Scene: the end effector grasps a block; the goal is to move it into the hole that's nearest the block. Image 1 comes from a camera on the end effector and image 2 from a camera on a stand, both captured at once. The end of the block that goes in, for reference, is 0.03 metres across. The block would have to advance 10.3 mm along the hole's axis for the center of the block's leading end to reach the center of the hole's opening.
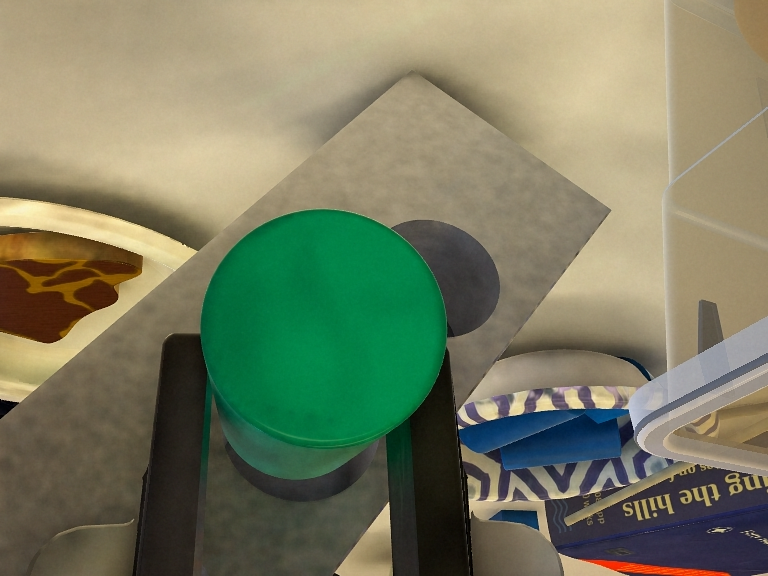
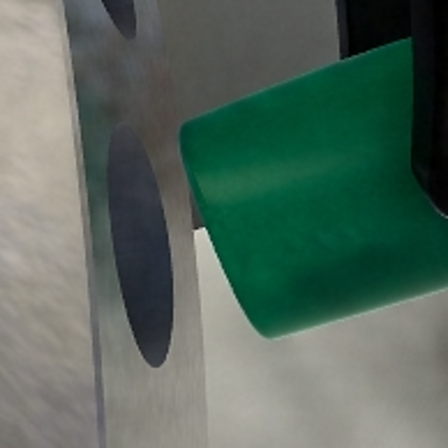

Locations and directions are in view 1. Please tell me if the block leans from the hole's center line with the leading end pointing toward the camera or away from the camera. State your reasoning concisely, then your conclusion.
Leading end at (297, 399)
50 mm back along its center line: (319, 343)
If it were straight, that would be at (342, 257)
The difference has a component of 82.3 px toward the camera
At about 6.39 px/mm, that's 82.3 / 6.39 = 12.9 mm
Its back end leans asin(12.9 / 50) = 15° that way, so its leading end points away from the camera
=> Away
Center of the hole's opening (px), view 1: (302, 422)
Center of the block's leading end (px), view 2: (226, 231)
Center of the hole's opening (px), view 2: (146, 244)
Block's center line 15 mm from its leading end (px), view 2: (335, 192)
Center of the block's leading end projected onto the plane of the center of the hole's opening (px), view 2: (149, 239)
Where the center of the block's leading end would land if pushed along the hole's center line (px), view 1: (291, 419)
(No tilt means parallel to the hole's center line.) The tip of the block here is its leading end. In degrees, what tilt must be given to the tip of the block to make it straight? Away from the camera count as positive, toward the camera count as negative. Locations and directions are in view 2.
-4°
